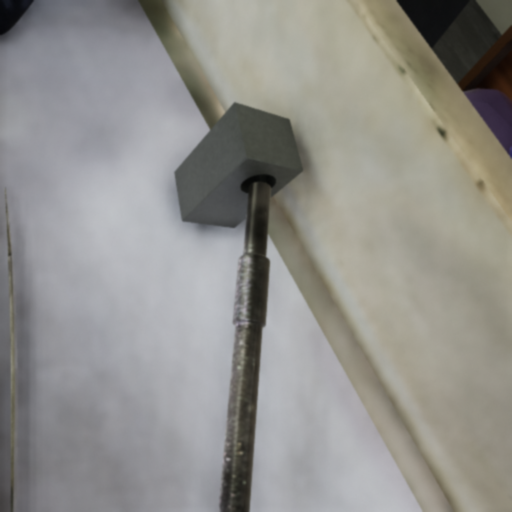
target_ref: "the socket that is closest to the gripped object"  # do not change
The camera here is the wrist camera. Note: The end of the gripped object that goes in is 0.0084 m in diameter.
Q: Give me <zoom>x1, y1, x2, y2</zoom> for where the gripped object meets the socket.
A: <zoom>190, 140, 320, 270</zoom>
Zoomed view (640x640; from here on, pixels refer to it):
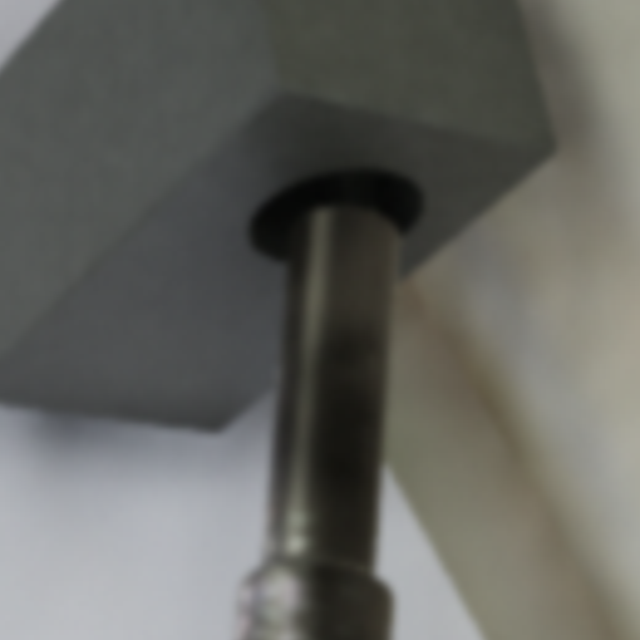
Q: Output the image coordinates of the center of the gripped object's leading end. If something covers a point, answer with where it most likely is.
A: (345, 232)
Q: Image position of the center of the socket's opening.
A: (336, 218)
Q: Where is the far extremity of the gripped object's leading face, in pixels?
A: (351, 260)
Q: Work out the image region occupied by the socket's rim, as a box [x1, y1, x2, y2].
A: [248, 169, 423, 265]
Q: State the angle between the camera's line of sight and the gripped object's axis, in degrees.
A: 59°
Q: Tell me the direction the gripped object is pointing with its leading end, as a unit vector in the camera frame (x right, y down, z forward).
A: [0.07, -0.92, 0.39]
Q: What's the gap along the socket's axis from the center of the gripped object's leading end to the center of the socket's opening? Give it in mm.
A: 3.0 mm
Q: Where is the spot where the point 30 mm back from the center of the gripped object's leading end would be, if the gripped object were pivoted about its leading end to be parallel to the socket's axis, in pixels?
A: (426, 588)
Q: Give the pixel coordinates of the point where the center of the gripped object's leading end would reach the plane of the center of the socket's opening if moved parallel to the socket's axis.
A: (338, 200)
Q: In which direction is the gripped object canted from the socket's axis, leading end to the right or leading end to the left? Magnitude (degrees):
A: Right, 15°
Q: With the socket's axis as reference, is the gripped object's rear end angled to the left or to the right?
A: Left
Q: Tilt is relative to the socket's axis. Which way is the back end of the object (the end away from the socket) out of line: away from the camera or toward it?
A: Toward it
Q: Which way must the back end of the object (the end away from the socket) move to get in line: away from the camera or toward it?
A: Away from the camera
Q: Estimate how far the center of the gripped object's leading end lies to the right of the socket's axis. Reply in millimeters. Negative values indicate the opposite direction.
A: 0.5
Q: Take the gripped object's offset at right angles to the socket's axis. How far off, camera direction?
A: 2.7 mm too close to the camera.
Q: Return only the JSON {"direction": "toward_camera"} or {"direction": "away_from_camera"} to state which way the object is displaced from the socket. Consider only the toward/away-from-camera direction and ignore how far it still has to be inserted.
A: {"direction": "toward_camera"}
